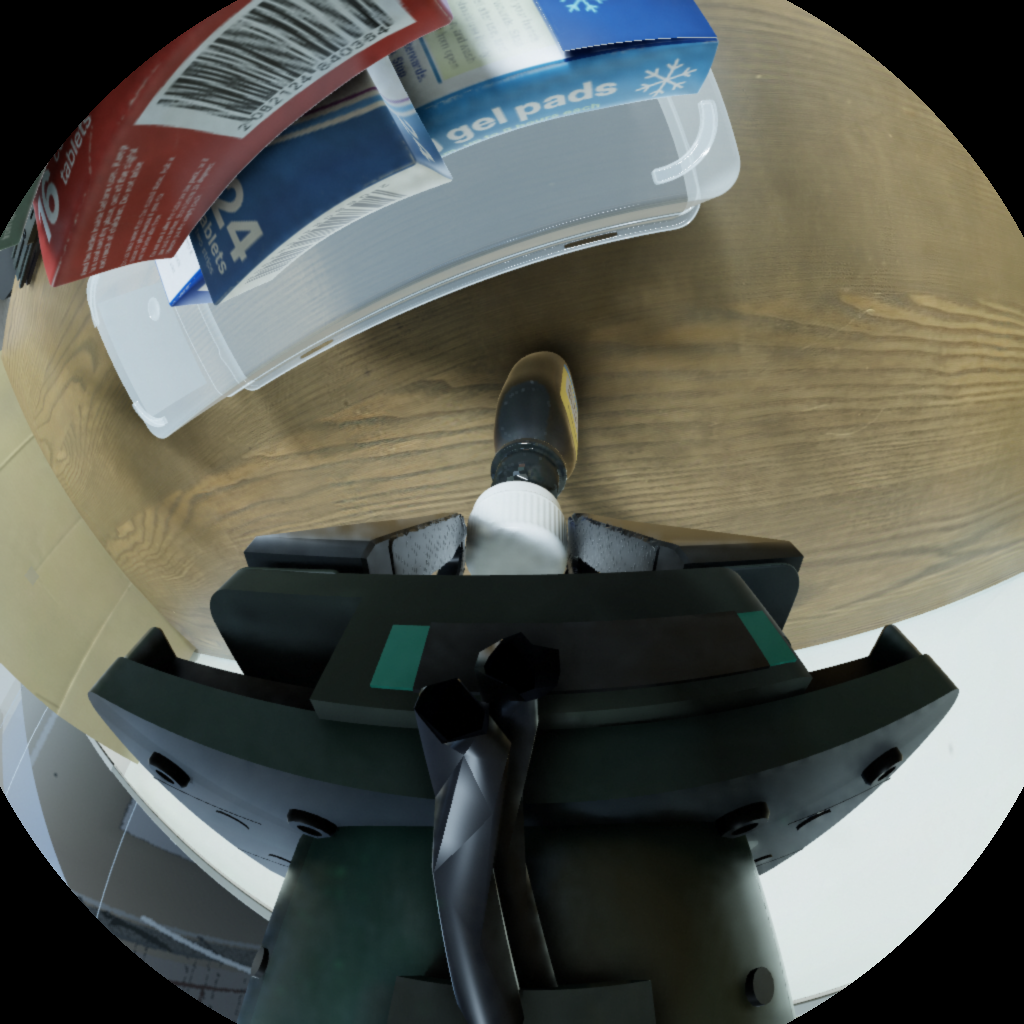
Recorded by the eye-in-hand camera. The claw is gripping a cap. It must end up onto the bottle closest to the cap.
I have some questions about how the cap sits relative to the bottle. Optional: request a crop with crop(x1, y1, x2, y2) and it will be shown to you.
crop(430, 420, 600, 590)
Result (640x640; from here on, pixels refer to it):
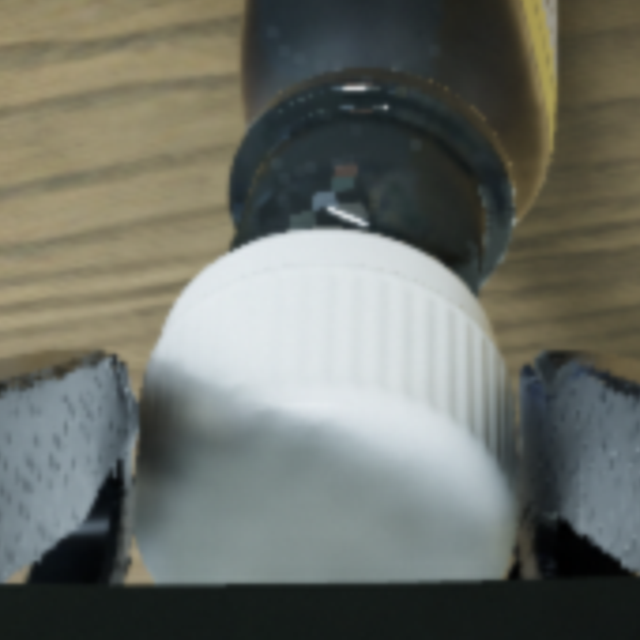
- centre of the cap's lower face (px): (328, 366)
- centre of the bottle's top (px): (349, 296)
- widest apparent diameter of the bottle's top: 259 px
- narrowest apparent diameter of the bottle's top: 202 px
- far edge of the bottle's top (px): (326, 391)
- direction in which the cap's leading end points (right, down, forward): [0.03, -0.62, 0.78]
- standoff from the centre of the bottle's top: 13.4 mm
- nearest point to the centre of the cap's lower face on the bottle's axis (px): (328, 388)
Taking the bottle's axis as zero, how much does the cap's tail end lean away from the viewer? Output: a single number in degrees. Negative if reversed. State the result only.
-1
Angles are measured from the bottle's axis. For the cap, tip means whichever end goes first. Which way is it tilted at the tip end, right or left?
left
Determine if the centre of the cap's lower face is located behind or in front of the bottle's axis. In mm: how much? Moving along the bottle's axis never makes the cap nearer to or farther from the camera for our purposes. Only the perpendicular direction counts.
in front, 2.4 mm
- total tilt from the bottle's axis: 8°
